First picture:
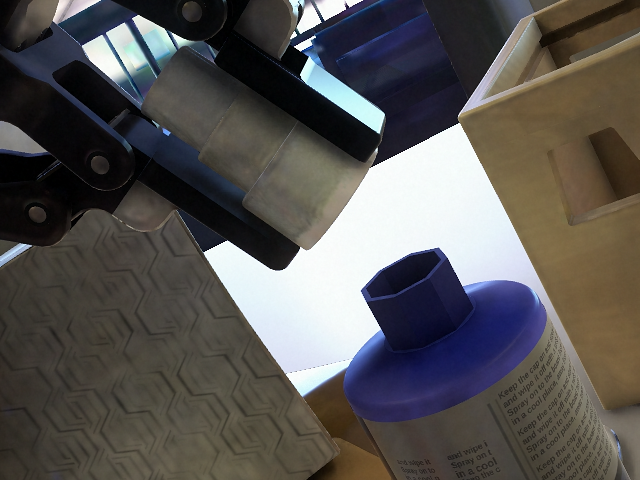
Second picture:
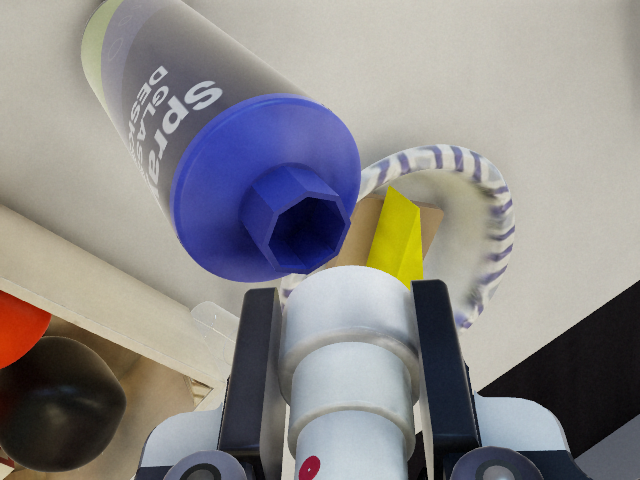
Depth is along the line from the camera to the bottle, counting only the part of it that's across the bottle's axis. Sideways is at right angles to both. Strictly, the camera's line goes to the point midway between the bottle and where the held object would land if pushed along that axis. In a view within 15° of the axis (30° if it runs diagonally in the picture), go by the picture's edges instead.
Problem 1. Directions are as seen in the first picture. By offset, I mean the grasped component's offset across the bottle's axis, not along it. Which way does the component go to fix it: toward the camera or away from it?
Away from the camera, 5.4 mm.
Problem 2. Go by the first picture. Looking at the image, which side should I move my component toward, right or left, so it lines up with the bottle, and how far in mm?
Right, 4.0 mm
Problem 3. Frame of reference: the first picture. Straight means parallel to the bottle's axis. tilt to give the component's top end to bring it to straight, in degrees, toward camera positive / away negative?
+8°
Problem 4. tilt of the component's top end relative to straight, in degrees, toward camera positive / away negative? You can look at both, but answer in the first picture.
-8°
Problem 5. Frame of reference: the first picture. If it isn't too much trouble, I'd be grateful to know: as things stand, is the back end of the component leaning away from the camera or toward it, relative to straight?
Away
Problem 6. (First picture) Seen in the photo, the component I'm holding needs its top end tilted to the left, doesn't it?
No
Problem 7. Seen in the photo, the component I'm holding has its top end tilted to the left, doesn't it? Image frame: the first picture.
Yes
